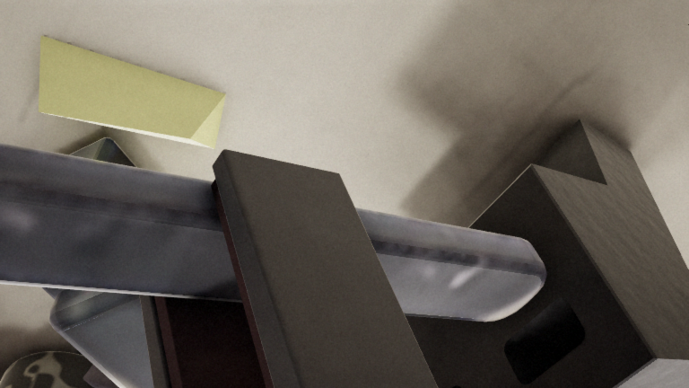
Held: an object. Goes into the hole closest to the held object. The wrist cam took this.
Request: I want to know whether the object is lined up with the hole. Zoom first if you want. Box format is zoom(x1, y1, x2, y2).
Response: zoom(339, 38, 689, 388)
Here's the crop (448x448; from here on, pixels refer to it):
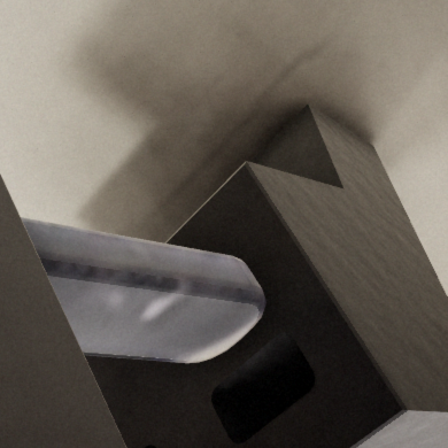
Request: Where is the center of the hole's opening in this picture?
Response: (260, 389)
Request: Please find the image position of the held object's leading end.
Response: (236, 313)
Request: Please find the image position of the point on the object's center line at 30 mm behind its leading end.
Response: (98, 295)
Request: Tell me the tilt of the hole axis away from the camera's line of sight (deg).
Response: 37°
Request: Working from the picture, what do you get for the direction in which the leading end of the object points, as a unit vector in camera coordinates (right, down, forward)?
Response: [0.78, 0.15, 0.60]
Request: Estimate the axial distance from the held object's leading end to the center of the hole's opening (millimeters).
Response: 6.1 mm
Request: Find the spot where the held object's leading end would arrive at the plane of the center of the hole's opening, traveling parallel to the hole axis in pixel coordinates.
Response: (260, 316)
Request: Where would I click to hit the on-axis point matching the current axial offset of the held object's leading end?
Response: (236, 387)
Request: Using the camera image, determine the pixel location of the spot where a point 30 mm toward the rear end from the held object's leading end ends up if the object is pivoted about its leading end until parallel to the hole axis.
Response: (101, 295)
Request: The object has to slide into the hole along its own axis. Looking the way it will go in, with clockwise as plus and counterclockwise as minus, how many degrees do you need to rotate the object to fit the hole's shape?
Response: +2°
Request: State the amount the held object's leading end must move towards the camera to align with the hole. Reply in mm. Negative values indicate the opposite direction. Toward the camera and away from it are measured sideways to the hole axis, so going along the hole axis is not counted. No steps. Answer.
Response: +1.0
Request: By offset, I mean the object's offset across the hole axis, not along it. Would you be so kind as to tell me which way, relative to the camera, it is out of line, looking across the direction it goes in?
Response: Away from the camera
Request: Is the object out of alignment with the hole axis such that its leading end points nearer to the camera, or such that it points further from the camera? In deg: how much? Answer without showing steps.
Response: Nearer, 1°
